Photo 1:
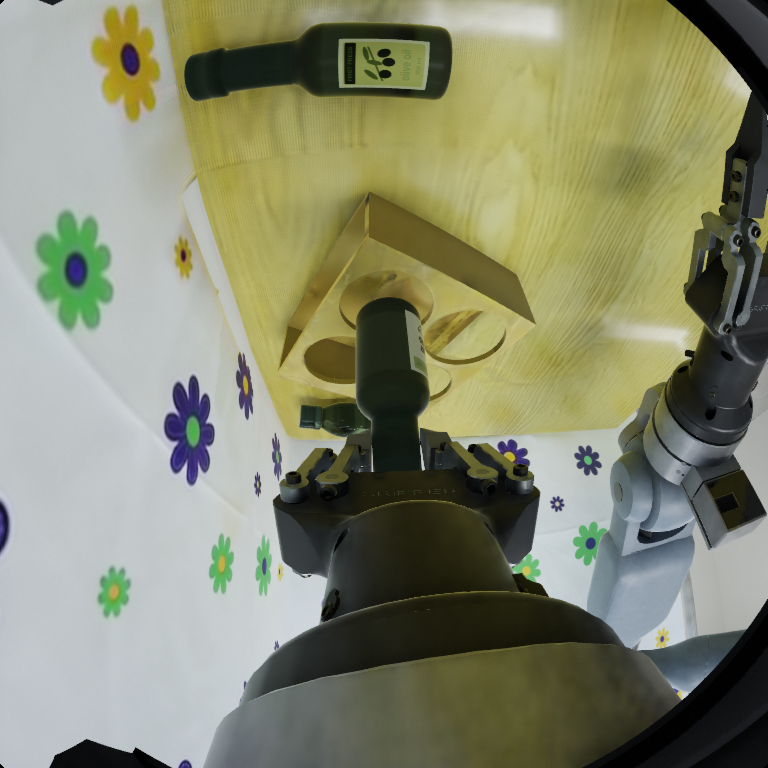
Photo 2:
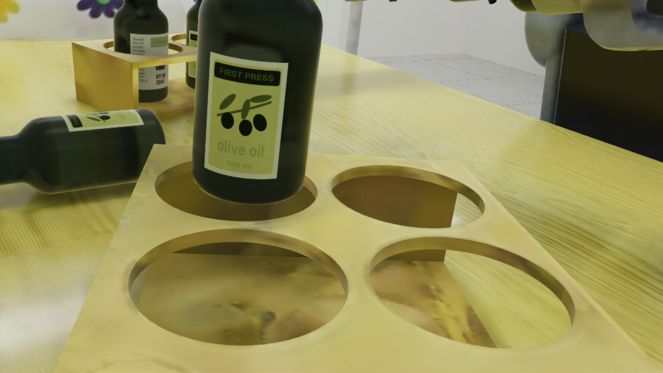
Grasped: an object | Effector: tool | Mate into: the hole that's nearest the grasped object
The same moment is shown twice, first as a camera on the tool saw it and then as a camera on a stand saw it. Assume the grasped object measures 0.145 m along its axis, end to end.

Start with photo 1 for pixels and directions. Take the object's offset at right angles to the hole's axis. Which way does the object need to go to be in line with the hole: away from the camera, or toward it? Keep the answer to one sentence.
It needs to go toward the camera.
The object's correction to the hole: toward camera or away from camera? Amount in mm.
Toward camera, 6.8 mm.
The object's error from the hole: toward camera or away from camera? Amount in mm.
Away from camera, 6.8 mm.
